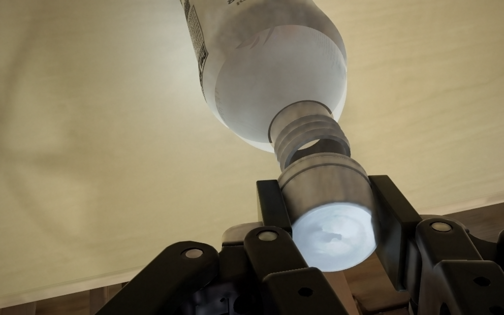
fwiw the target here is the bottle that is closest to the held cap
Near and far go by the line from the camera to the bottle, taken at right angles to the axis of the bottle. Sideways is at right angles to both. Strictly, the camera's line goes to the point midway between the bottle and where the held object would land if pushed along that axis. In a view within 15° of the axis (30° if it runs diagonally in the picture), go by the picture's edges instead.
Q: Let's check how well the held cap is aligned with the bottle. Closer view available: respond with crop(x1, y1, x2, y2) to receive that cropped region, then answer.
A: crop(200, 100, 400, 300)
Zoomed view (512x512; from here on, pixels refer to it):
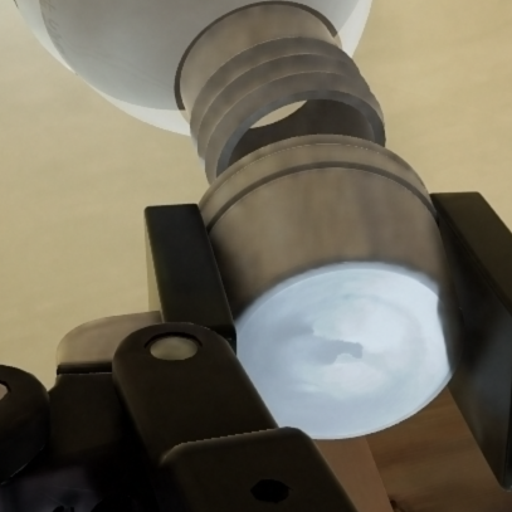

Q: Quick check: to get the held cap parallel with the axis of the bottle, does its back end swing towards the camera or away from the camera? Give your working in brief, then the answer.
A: Leading end at (310, 235)
20 mm back along its center line: (338, 337)
If it were straight, that would be at (361, 347)
The difference has a component of 15.8 px towards the camera
At about 5.09 px/mm, that's 15.8 / 5.09 = 3.1 mm
Its back end leans asin(3.1 / 20) = 9° that way, so its leading end points away from the camera
Answer: Away

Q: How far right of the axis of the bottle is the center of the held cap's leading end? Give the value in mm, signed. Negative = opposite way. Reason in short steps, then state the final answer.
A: Leading end at (310, 235), bottle at (301, 160)
Gap along the axis ≈ 13.9 mm
Pushed straight on, it lands at (279, 168)
Its miss has a component of 23.3 px left
Scale that way ≈ 7.11 px/mm
Offset = 23.3 / 7.11 = 3.3 mm
Answer: -3.3

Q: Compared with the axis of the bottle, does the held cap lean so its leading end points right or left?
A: Right

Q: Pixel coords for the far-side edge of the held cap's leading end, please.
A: (348, 318)

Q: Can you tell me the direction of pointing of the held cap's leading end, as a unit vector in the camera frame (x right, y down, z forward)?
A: [-0.05, -0.56, 0.83]

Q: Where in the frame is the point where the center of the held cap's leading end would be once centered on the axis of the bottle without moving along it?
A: (333, 227)
